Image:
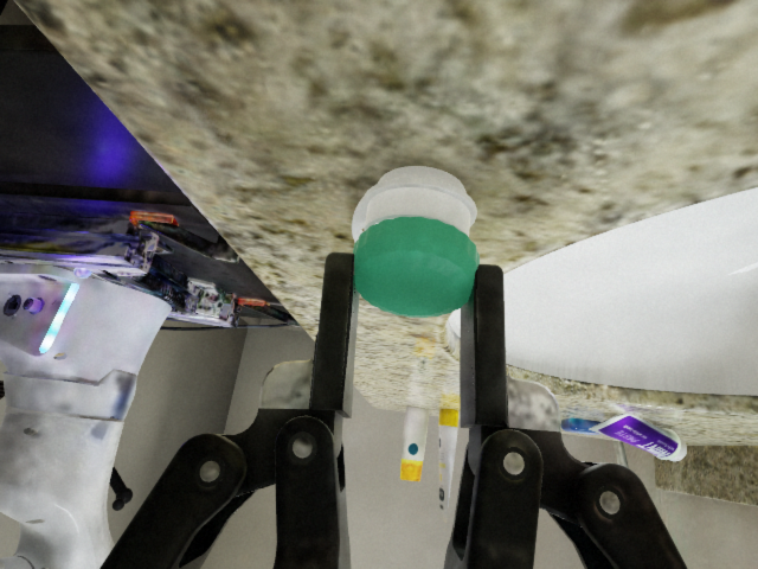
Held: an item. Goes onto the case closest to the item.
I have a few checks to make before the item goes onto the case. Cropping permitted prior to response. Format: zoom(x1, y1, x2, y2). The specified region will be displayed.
zoom(350, 160, 530, 340)
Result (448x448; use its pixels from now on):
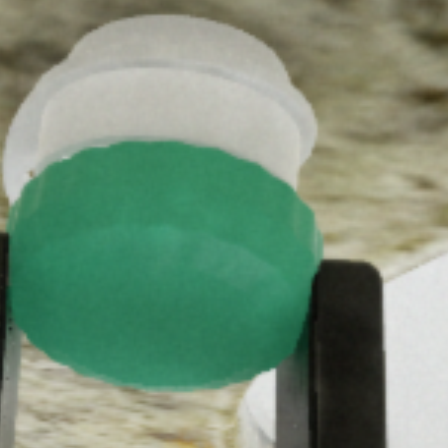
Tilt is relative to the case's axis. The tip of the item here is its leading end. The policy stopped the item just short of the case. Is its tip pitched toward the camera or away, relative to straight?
Its tip is pitched away from the camera.
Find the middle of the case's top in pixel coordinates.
(162, 197)
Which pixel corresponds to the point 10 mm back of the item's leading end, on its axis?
(154, 326)
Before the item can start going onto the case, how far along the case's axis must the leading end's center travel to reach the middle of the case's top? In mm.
5.3 mm
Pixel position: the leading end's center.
(163, 245)
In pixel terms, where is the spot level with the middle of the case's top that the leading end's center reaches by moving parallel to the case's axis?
(168, 197)
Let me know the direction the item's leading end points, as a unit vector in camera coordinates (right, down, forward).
[0.13, -0.82, 0.56]
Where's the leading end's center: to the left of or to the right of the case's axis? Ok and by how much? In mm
0.7 mm right
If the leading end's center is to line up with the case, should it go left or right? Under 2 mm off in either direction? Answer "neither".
neither
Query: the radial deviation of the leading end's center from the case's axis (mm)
0.7
